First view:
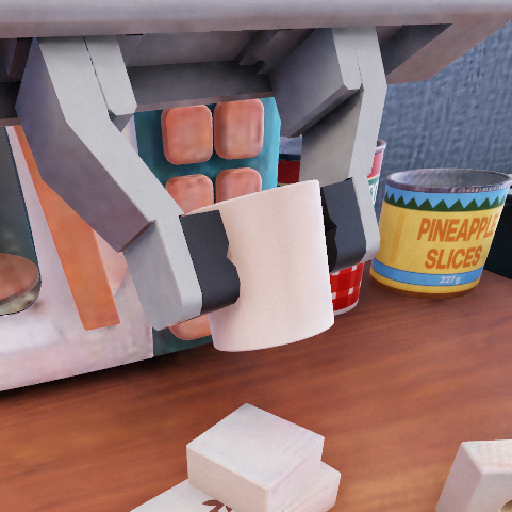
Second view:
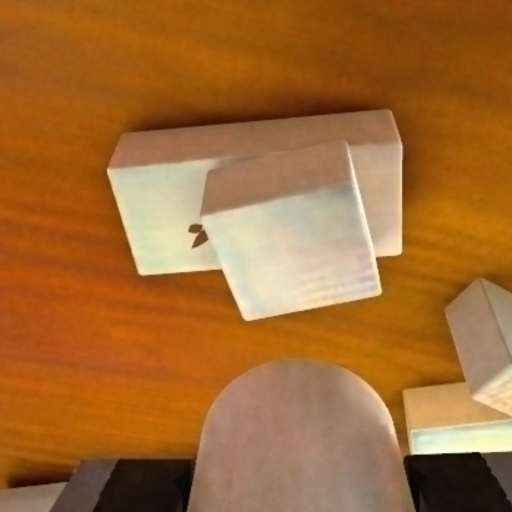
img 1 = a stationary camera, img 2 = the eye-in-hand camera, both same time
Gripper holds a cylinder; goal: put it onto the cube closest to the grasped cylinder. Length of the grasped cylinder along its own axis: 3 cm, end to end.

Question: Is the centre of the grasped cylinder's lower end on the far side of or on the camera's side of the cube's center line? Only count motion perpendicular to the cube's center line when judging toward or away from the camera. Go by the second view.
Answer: far side

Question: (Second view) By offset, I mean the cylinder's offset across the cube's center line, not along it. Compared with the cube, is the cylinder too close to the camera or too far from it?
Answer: Too far

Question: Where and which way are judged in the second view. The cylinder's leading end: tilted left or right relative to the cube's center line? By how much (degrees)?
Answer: 0°

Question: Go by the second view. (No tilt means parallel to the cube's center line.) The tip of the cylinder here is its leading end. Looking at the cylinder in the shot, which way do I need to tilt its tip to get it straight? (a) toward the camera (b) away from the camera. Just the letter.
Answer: a

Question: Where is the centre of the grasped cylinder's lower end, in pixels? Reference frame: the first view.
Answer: [272, 334]

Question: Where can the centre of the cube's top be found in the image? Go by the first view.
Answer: [255, 440]

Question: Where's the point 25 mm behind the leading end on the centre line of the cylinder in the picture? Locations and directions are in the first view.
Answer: [254, 221]

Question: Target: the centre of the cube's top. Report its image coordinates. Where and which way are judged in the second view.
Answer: [294, 258]

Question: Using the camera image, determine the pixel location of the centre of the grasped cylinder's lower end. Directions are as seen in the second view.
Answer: [298, 443]

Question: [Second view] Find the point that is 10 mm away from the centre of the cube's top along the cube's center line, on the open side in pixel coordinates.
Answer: [295, 295]

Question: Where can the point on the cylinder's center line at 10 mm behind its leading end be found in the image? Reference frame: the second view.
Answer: [299, 494]

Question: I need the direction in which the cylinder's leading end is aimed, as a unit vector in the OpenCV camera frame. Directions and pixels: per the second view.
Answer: [0.01, -0.23, 0.97]

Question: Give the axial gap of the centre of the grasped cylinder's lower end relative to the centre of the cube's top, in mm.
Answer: 35.6 mm

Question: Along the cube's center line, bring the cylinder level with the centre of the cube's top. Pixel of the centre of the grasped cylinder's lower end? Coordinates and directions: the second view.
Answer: [293, 275]

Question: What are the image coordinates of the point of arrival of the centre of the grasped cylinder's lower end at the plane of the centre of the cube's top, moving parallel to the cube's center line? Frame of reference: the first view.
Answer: [264, 449]
